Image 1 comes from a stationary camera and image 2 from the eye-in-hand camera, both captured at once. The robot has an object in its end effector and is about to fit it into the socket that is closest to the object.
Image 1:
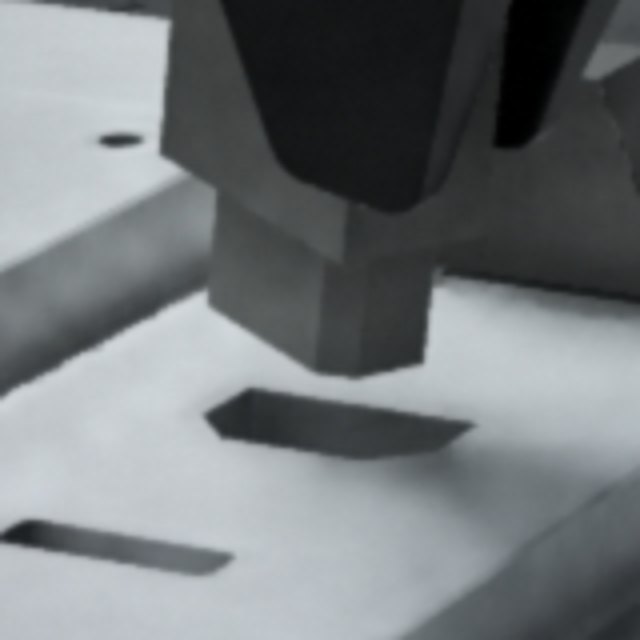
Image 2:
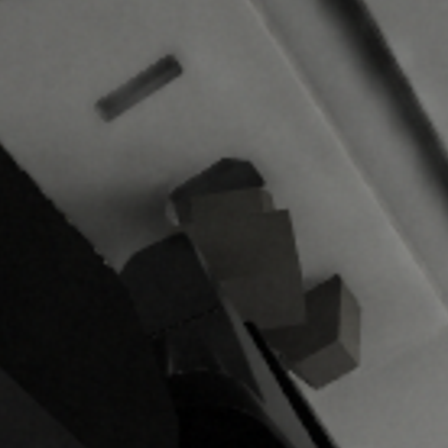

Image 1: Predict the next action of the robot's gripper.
Tilt the object's back end 7 degrees left and 6 degrees farther from the camera, pivoting on its leading end. Shift the object 1 mm right and 1 mm closer to the camera. Then slide it straight in.
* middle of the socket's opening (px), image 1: (328, 426)
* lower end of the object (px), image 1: (306, 329)
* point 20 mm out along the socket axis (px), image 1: (317, 150)
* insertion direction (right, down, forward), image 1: [0.00, 0.92, 0.40]
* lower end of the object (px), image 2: (227, 209)
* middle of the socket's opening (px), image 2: (210, 192)
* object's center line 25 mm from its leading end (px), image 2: (239, 302)
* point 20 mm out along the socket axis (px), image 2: (235, 254)
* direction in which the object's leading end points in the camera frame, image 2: [-0.04, -0.65, 0.76]
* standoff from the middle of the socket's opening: 7 mm
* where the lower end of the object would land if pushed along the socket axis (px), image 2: (219, 189)
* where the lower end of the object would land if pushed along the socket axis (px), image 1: (310, 420)
